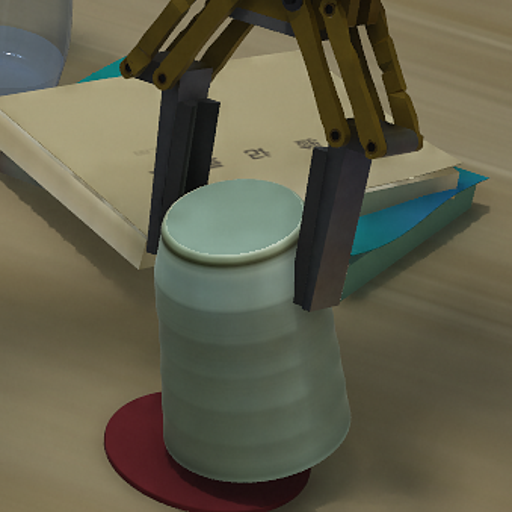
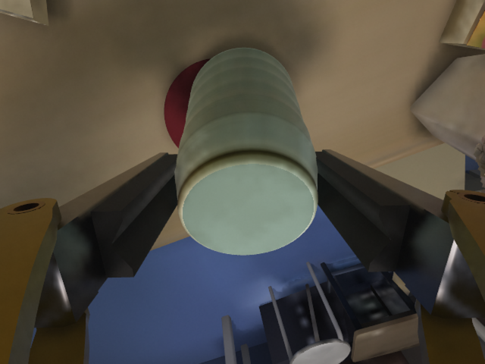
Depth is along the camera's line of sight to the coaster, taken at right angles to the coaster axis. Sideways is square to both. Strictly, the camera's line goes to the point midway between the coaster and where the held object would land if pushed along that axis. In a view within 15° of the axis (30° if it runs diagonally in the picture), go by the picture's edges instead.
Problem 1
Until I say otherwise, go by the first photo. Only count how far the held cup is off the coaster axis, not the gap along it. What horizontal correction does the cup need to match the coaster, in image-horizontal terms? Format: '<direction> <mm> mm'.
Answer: left 19.7 mm
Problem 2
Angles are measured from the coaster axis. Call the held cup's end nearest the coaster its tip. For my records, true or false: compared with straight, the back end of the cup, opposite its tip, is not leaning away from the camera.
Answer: True
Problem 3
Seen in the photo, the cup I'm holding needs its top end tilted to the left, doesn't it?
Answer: No
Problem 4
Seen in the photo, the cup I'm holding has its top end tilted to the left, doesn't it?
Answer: Yes
